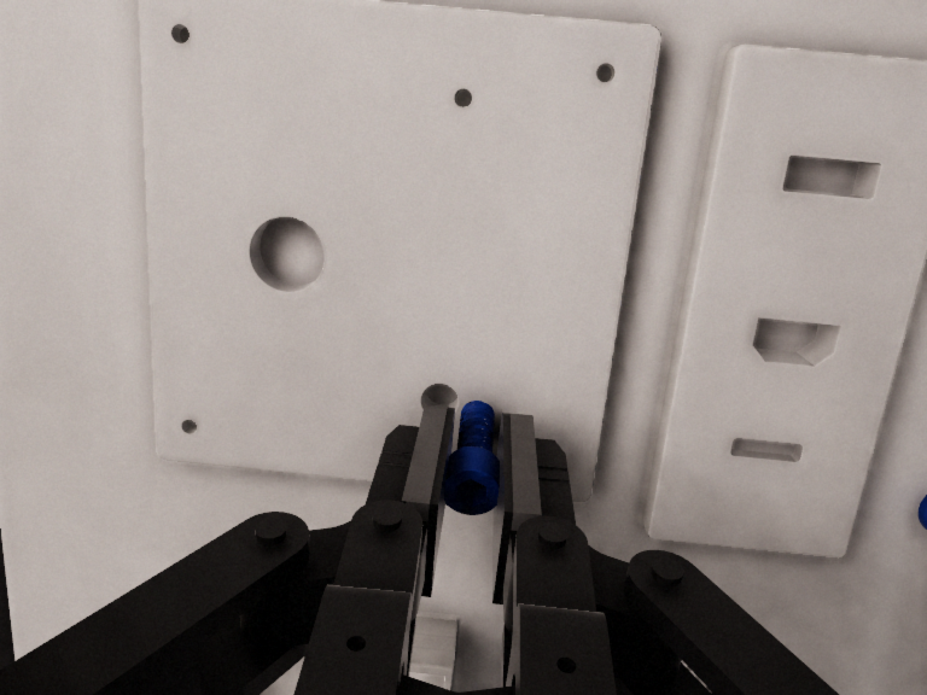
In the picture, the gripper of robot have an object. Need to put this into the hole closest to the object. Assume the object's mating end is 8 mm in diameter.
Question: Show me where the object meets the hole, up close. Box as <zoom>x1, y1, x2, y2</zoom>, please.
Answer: <zoom>370, 320, 580, 530</zoom>
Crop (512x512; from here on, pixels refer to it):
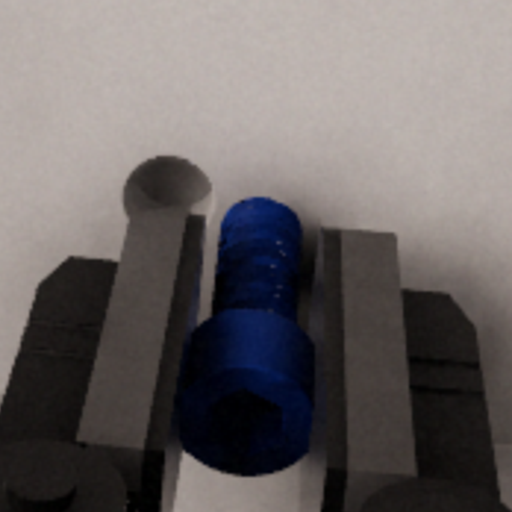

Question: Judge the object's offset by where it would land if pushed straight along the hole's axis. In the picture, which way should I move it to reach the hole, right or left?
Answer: left

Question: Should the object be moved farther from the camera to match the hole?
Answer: No

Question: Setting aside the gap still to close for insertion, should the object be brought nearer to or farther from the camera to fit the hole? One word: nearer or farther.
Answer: nearer
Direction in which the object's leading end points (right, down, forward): [0.07, -0.52, 0.85]
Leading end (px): (261, 227)

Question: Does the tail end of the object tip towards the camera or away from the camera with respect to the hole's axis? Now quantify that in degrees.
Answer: Away, 14°

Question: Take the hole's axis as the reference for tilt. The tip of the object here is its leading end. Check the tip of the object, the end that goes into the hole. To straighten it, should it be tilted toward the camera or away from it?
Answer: Away from it
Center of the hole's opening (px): (168, 199)
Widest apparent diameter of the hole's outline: 90 px
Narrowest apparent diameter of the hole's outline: 83 px
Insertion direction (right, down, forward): [0.05, -0.29, 0.96]
